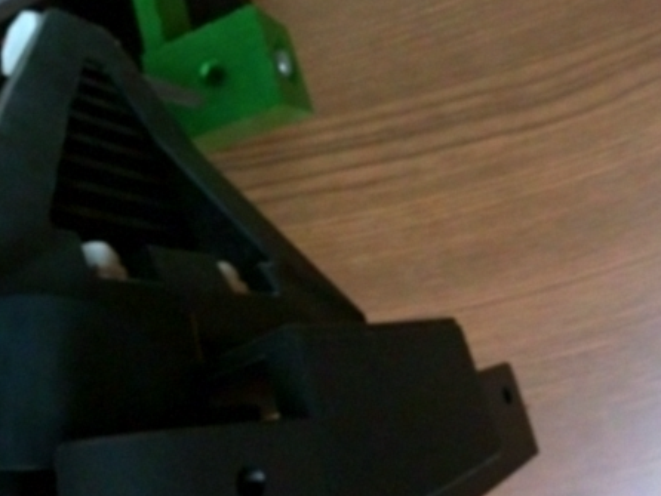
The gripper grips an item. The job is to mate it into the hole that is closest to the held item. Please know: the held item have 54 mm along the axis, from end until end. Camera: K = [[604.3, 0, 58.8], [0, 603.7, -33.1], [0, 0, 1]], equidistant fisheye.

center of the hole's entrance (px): (213, 75)
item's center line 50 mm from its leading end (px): (34, 49)

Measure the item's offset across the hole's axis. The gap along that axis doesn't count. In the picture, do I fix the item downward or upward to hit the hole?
Fix it upward in the picture.

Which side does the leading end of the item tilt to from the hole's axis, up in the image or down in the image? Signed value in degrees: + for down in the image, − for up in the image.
0
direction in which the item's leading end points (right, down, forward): [0.84, 0.34, 0.42]
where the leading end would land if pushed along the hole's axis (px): (211, 103)

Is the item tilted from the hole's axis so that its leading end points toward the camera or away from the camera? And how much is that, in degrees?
toward, 20 degrees
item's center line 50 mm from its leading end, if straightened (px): (85, 69)
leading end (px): (204, 102)
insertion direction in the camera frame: [0.64, 0.30, 0.71]
